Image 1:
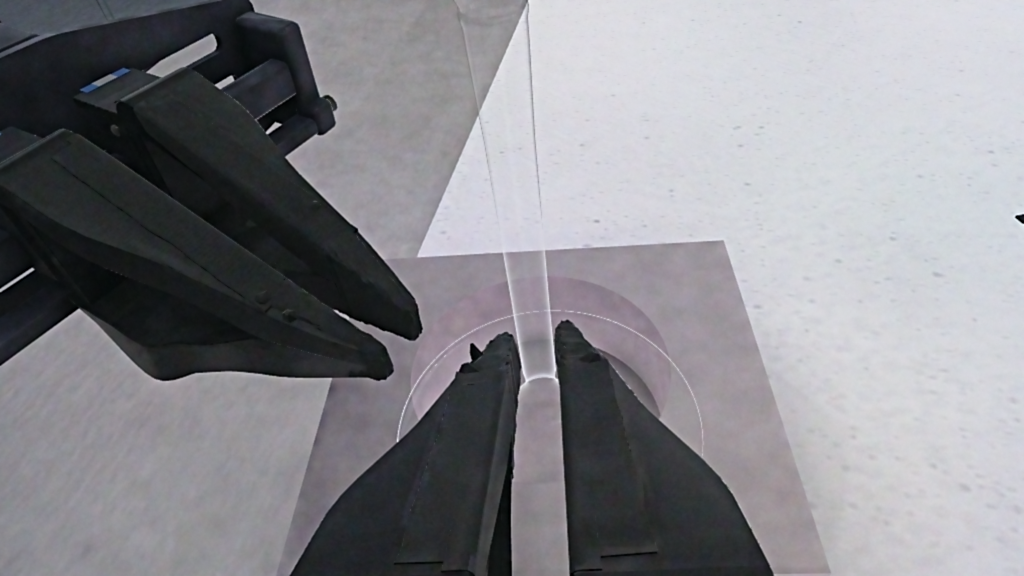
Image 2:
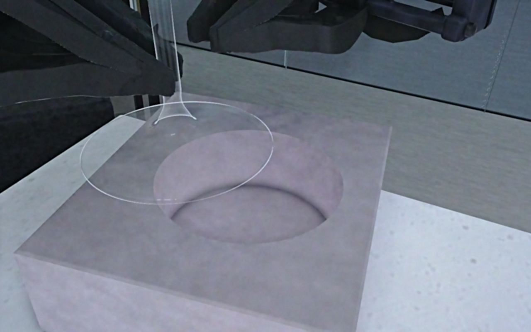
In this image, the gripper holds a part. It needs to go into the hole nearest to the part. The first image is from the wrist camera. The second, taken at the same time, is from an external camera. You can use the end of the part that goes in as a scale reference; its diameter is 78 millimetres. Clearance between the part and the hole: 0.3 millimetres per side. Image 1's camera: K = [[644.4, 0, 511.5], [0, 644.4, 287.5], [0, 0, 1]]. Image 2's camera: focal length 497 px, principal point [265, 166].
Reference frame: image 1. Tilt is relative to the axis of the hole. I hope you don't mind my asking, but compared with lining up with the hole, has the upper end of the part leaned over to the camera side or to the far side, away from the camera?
Camera side

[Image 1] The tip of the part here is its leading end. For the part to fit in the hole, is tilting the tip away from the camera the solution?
No

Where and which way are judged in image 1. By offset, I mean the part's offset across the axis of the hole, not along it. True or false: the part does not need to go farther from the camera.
False

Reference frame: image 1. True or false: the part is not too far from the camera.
True

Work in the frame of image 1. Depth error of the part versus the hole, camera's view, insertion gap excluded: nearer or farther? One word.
nearer
